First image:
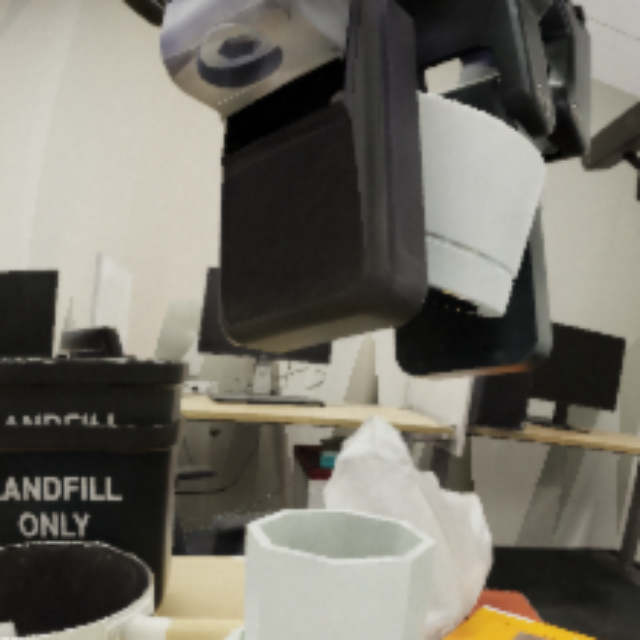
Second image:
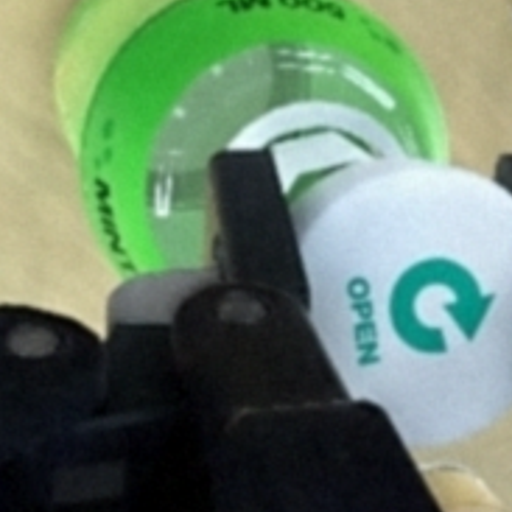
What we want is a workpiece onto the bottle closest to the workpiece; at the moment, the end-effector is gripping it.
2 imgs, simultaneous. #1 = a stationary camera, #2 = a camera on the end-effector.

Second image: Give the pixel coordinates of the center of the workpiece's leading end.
(387, 285)
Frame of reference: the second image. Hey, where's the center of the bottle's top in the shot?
(341, 237)
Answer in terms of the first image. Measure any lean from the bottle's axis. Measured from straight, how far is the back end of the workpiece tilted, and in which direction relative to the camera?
2°, toward the camera
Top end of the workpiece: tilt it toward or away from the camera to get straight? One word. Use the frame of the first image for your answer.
away
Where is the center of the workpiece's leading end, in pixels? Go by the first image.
(385, 285)
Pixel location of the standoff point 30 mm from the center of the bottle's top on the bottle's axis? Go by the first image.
(365, 296)
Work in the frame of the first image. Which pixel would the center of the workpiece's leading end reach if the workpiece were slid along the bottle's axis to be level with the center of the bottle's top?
(357, 532)
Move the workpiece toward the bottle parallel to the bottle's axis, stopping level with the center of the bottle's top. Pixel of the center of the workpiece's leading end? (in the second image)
(328, 228)
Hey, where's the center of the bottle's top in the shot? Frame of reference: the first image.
(340, 532)
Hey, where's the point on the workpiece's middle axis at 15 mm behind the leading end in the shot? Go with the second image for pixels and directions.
(414, 300)
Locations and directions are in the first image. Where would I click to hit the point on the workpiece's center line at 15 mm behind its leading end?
(420, 174)
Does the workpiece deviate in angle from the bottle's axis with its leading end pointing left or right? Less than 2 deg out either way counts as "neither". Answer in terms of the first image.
left
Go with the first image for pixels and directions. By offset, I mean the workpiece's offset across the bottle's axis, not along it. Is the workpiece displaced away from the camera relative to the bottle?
Yes
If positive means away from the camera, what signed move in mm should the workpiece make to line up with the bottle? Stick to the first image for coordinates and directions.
-0.7 mm
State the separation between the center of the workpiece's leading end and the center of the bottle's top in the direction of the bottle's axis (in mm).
31.7
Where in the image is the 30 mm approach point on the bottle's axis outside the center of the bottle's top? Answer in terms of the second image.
(398, 293)
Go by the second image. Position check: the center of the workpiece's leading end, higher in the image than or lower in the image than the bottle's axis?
higher
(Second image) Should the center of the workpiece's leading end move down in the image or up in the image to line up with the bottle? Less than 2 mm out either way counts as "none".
none
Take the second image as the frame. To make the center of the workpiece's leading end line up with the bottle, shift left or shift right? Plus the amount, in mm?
1.9 mm right
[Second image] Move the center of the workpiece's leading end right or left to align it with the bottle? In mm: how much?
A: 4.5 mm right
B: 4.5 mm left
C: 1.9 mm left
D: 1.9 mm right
D
